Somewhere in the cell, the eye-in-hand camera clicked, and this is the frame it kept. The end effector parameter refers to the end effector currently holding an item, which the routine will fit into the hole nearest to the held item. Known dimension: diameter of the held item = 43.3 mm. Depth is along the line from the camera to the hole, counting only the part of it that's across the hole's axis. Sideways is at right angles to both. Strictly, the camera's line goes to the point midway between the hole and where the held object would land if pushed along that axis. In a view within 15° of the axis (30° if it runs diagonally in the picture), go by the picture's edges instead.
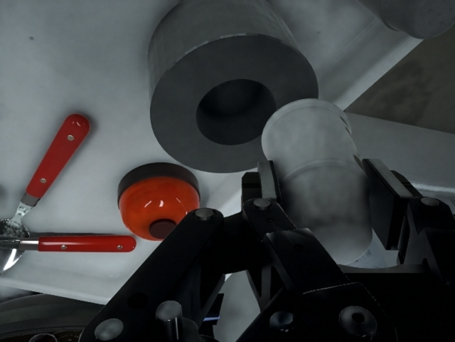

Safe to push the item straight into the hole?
No. Tilt the item's rear end 7 deg right and 11 deg away from the camera, pivoting on its leading end. Move the item 30 mm left and 2 mm away from the camera. Then push it straight in.
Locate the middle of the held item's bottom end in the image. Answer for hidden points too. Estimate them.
(305, 137)
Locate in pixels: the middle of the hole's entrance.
(236, 114)
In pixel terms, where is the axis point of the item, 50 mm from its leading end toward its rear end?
(324, 208)
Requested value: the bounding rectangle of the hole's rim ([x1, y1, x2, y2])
[195, 79, 276, 145]
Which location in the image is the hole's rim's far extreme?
(248, 141)
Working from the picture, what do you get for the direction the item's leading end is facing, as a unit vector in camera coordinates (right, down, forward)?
[0.01, -0.62, 0.78]
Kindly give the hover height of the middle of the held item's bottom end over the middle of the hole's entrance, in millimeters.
39 mm
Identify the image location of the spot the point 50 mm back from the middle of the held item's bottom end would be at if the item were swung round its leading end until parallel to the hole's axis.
(343, 217)
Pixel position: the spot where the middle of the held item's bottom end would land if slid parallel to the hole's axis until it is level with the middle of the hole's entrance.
(284, 92)
